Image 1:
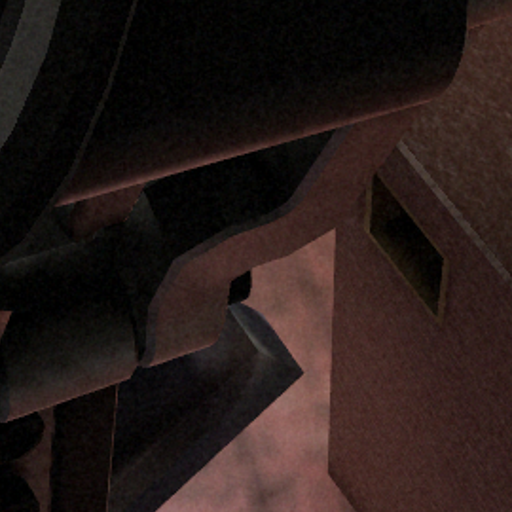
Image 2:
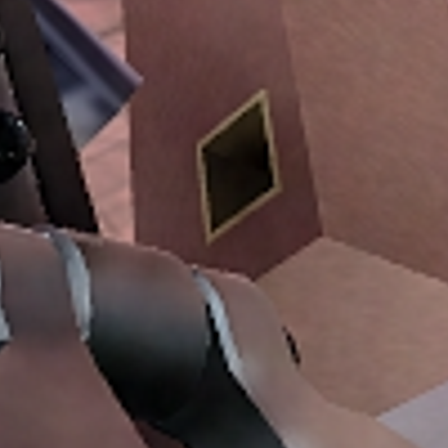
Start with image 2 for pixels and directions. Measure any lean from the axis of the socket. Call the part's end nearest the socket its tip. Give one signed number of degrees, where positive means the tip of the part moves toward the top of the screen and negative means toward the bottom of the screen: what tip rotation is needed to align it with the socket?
23
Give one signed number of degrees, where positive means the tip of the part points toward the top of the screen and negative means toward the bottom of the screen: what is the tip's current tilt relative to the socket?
-23
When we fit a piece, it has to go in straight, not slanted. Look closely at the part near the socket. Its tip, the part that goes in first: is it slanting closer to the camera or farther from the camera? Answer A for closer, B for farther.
A
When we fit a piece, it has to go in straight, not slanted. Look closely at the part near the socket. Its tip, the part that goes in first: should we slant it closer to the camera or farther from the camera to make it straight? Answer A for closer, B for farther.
B
